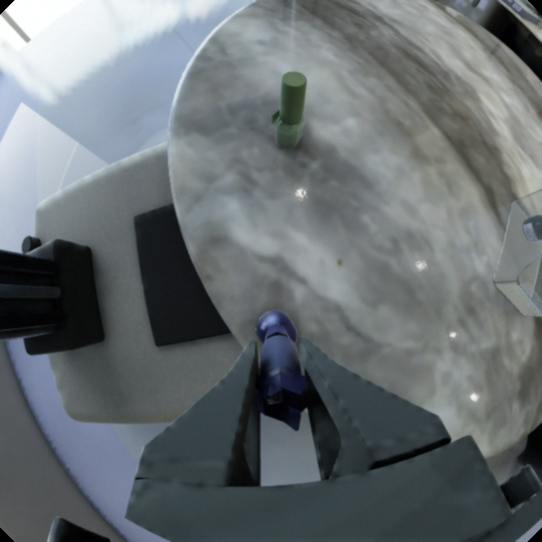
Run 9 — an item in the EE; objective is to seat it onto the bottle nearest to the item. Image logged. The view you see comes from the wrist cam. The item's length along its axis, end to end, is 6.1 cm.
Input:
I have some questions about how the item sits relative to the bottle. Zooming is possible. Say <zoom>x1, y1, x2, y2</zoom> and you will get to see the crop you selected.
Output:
<zoom>230, 310, 330, 410</zoom>
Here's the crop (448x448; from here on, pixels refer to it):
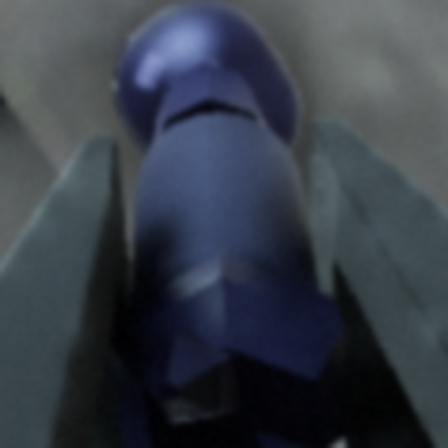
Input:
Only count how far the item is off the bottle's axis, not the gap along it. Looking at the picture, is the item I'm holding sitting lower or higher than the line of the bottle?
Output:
lower
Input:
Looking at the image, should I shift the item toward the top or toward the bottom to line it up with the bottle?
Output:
Shift it toward the top of the image.
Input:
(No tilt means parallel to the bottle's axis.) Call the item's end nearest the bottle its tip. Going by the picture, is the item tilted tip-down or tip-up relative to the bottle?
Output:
tip-up
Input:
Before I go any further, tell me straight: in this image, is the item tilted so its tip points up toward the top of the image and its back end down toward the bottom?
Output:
Yes
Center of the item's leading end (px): (218, 188)
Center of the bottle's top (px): (213, 159)
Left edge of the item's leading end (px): (136, 188)
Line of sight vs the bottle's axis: 12 degrees
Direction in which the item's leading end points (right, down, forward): [0.01, -0.06, 1.00]
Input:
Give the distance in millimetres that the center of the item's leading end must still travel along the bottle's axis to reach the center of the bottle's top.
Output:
Can't tell exactly when looking along the axis: probably 0 to 15 mm. A look from the side would settle it.
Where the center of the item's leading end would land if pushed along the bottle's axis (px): (218, 184)
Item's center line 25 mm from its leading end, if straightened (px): (221, 242)
